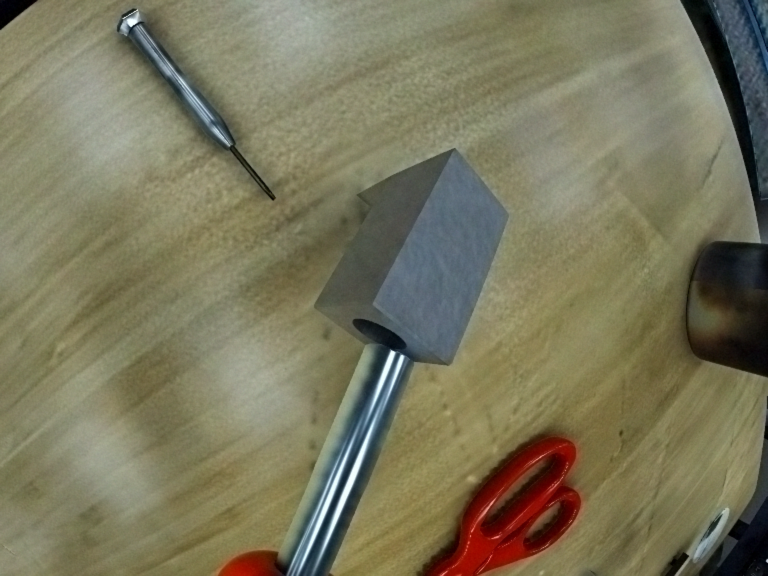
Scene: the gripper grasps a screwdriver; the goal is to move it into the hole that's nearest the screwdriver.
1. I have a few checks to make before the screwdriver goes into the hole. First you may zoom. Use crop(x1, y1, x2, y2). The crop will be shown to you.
crop(220, 280, 480, 540)
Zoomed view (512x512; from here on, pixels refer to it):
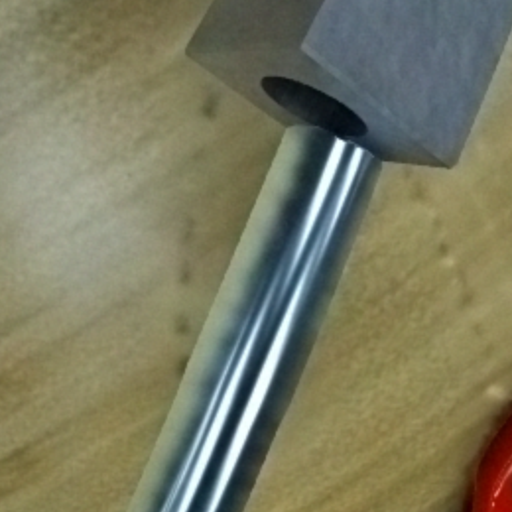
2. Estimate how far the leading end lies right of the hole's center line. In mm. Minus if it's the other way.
3.7
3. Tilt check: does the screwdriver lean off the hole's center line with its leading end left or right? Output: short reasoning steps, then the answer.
Leading end at (335, 145)
30 mm back along its center line: (224, 414)
If it were straight, that would be at (204, 406)
The difference has a component of 21.8 px right
At about 10.22 px/mm, that's 21.8 / 10.22 = 2.1 mm
Its rear end leans asin(2.1 / 30) = 4° that way, so its leading end points left
=> left
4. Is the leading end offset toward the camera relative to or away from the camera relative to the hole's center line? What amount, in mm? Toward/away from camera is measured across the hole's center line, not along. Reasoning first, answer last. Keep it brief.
Leading end at (335, 145), hole at (313, 107)
Gap along the axis ≈ 0.9 mm
Pushed straight in, it lands at (339, 138)
Its miss has a component of 16.0 px away from the camera
Scale that way ≈ 2.7 px/mm
Offset = 16.0 / 2.7 = 5.9 mm
=> 5.9 mm away
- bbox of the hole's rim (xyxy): [260, 76, 367, 136]
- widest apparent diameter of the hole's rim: 118 px
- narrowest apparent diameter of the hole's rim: 34 px
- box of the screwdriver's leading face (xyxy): [288, 122, 384, 166]
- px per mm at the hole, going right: 10.3
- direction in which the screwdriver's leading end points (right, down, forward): [0.37, -0.85, 0.38]
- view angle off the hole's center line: 74 degrees
